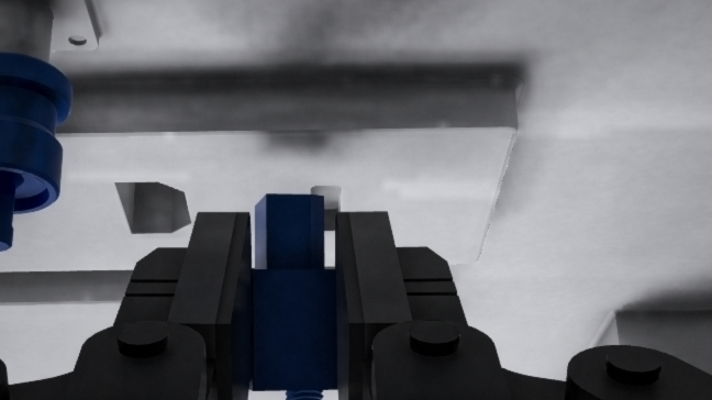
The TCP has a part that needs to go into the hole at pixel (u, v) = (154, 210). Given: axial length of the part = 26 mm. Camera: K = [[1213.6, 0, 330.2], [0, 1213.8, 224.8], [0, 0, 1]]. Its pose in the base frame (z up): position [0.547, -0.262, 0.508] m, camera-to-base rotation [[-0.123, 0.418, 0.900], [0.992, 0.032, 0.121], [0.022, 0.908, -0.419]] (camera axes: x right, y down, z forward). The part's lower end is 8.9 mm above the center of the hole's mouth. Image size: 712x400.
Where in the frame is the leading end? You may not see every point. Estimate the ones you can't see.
(288, 200)
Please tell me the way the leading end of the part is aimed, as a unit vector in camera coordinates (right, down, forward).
[-0.01, -1.00, 0.08]
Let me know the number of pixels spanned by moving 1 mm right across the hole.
6.4
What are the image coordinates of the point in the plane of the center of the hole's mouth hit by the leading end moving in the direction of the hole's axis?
(288, 144)
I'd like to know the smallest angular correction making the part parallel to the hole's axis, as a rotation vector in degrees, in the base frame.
[2, -20, 0]
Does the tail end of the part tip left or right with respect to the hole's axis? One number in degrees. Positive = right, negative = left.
1
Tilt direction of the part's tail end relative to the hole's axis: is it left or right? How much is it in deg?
1 degree right
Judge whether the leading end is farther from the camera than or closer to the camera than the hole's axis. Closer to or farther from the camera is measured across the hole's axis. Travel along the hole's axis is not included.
Closer
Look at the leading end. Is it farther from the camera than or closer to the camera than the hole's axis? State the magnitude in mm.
22.6 mm closer
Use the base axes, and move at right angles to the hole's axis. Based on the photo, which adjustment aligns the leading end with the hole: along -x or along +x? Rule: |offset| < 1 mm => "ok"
+x
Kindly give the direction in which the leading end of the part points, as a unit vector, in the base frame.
[-0.34, -0.03, -0.94]
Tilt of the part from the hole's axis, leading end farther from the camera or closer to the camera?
Closer
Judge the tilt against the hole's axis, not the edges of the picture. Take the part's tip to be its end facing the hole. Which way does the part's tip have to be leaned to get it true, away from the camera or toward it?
Away
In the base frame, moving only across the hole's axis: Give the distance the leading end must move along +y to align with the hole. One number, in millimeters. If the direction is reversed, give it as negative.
-19.1
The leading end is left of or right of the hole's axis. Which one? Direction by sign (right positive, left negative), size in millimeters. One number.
19.8
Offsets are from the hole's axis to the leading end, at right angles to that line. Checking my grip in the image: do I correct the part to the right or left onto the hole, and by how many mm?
Left, 19.8 mm
